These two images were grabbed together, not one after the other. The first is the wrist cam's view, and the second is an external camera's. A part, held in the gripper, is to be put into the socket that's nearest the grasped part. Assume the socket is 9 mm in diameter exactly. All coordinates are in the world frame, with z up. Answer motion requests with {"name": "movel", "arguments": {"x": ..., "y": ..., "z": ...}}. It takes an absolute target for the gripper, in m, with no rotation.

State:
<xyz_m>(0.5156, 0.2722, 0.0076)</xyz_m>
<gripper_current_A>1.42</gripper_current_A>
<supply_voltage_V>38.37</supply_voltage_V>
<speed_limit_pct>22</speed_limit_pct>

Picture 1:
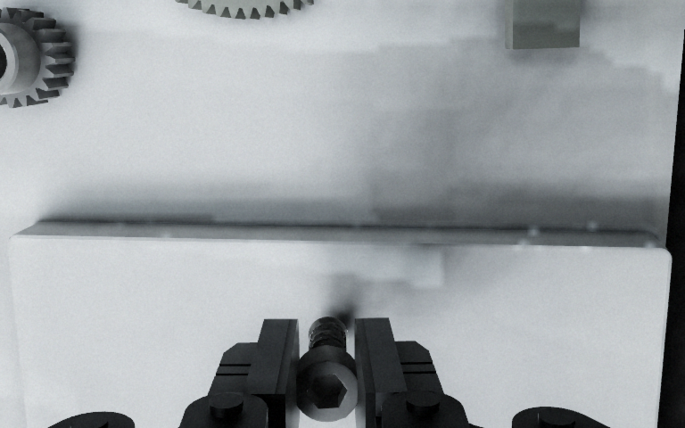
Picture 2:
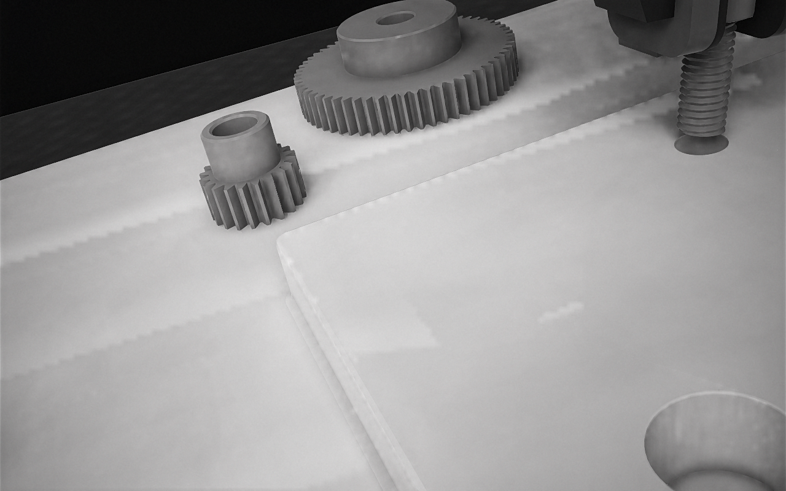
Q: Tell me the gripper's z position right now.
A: 0.0076
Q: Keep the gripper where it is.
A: {"name": "movel", "arguments": {"x": 0.5156, "y": 0.2722, "z": 0.0076}}
